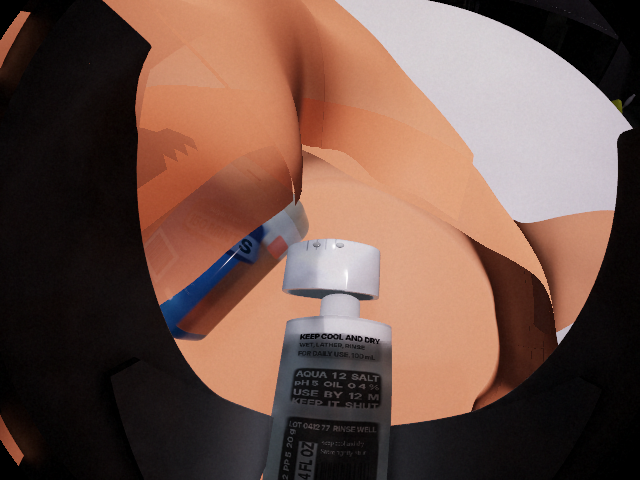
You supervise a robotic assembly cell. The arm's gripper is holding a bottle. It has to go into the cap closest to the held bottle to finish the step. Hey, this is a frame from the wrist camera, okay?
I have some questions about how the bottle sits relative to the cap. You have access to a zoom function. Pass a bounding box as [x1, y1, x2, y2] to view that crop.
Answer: [240, 240, 420, 420]
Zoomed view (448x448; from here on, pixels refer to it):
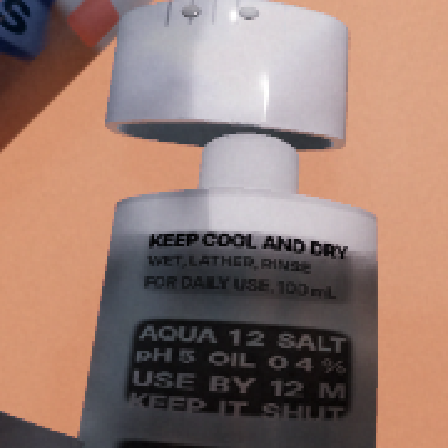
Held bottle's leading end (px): (250, 155)
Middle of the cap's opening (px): (223, 136)
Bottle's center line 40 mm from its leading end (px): (232, 375)
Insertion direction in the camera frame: [0.10, -0.92, 0.38]
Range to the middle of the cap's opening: 12.2 cm
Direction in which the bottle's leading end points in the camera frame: [0.10, -0.77, 0.63]
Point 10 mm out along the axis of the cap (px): (218, 189)
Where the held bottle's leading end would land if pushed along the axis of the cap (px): (252, 137)
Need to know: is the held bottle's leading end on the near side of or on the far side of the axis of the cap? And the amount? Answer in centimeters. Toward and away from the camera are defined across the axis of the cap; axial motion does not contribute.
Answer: Can't tell exactly from this view: somewhere between 1.1 cm to the near side and 0.0 cm. A closer look or another angle would help.
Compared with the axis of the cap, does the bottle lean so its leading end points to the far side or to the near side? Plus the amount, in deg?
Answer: Far side, 17°
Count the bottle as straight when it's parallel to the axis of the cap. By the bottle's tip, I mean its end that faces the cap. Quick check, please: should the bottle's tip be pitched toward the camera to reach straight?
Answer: Yes
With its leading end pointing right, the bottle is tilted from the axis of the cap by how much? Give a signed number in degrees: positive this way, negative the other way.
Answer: 0
